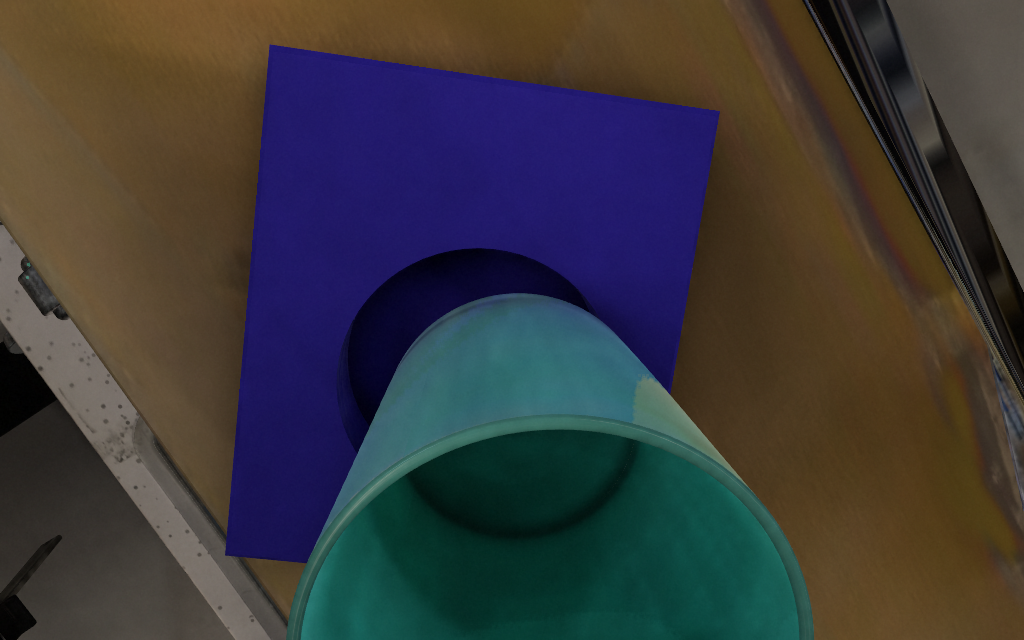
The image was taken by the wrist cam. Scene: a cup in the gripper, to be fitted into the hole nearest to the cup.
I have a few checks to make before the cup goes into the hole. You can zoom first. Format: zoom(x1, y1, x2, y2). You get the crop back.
zoom(140, 60, 720, 640)
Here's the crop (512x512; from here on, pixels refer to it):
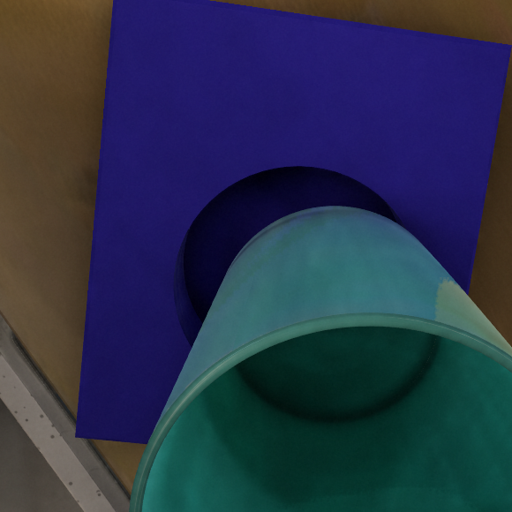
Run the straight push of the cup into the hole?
Not yet. Shift the cup 5.4 mm left and 4.5 mm toward the camera. Then slide it straight in.
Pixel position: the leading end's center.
(333, 316)
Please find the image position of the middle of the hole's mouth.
(297, 287)
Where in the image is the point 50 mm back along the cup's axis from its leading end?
(352, 449)
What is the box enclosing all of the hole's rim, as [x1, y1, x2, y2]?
[173, 166, 418, 402]
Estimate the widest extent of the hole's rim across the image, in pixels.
246 px
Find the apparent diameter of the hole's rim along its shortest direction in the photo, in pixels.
235 px
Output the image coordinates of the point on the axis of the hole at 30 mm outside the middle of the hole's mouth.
(304, 338)
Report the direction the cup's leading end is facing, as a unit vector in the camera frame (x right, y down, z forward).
[-0.04, -0.22, 0.97]
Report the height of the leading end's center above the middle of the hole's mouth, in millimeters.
8.0 mm
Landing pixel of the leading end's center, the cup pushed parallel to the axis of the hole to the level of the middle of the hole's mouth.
(329, 304)
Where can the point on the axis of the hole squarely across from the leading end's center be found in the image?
(299, 299)
